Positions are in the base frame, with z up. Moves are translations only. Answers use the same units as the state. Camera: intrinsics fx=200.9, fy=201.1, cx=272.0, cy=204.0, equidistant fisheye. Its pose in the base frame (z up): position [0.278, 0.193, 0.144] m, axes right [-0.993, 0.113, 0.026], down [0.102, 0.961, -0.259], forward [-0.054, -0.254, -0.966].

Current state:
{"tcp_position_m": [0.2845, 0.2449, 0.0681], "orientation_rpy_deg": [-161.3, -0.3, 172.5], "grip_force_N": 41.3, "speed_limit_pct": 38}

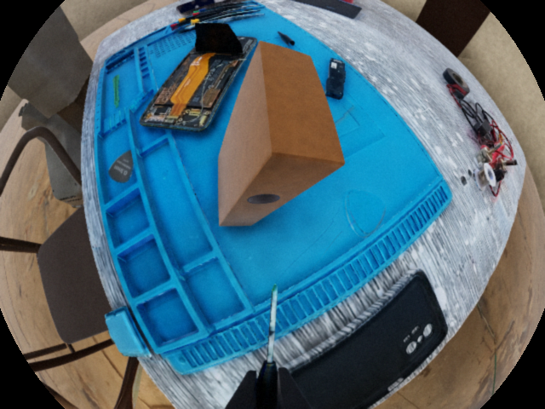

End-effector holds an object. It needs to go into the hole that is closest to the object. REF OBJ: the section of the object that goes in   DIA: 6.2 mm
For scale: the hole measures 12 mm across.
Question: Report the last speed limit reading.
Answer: 38%
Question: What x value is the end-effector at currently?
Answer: 0.2845 m
